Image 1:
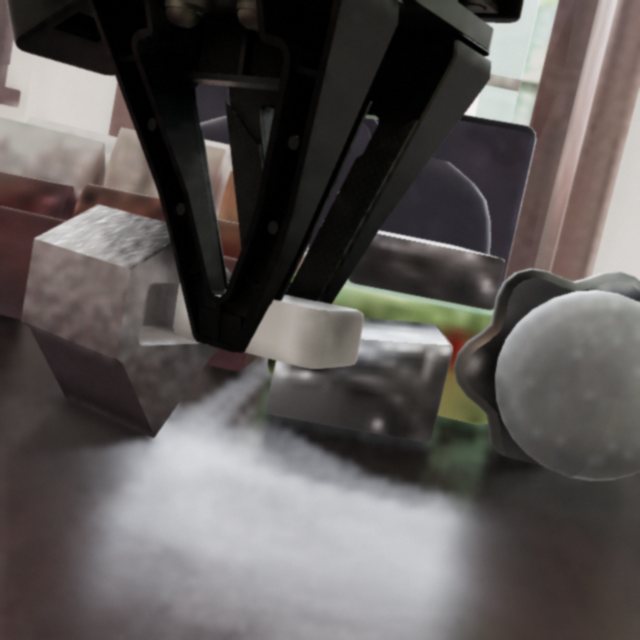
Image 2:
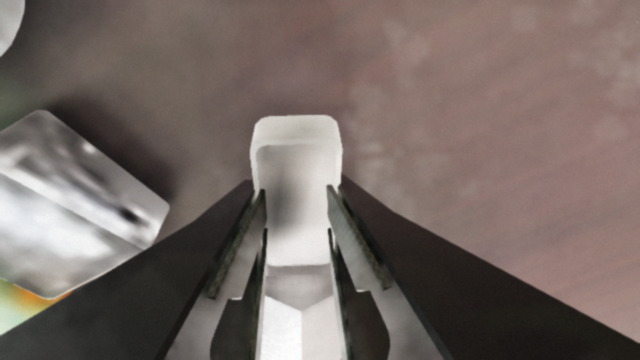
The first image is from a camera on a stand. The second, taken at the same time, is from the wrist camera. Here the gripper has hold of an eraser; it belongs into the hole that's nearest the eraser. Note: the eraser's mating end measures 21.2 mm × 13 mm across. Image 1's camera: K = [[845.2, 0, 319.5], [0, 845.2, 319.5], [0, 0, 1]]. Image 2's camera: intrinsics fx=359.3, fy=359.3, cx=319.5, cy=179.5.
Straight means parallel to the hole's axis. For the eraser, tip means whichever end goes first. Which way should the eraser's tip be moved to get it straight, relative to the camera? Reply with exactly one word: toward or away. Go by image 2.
toward

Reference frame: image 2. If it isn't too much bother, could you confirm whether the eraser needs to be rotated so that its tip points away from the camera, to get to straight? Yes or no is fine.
No

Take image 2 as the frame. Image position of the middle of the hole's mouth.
(300, 256)

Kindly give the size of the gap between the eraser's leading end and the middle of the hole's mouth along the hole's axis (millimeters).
5.8 mm

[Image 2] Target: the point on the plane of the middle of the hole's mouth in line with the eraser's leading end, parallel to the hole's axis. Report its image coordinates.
(299, 264)

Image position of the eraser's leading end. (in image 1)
(197, 306)

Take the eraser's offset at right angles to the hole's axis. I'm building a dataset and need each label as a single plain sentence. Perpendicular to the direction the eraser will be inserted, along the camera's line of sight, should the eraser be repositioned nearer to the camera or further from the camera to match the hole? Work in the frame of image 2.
It should be repositioned further from the camera.

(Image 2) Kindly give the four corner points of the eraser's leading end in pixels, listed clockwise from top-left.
(269, 236), (329, 234), (332, 266), (266, 268)

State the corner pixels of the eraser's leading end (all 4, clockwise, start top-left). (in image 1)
(175, 278), (226, 281), (218, 331), (167, 332)

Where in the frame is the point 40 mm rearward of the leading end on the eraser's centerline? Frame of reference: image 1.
(334, 338)

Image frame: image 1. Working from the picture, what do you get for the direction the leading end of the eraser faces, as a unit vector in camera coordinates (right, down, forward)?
[-0.83, -0.18, 0.53]

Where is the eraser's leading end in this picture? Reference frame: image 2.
(299, 250)

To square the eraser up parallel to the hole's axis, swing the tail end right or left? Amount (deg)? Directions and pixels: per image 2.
Right, 1 degree

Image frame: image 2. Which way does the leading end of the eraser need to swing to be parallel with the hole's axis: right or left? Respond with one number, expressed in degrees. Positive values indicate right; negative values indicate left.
-1

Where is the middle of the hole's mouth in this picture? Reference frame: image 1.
(177, 314)

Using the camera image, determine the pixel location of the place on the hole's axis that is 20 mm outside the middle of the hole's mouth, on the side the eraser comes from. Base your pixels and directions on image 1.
(238, 335)

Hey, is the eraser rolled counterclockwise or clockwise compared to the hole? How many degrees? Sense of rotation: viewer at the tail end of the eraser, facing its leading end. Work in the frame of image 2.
Clockwise, 1 degree

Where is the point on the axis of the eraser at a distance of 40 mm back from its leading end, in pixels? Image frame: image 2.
(295, 134)

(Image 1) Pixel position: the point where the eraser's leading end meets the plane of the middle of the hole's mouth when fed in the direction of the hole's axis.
(180, 300)

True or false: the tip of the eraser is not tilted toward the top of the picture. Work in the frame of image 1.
True

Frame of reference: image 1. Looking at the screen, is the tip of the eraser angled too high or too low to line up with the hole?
Too low
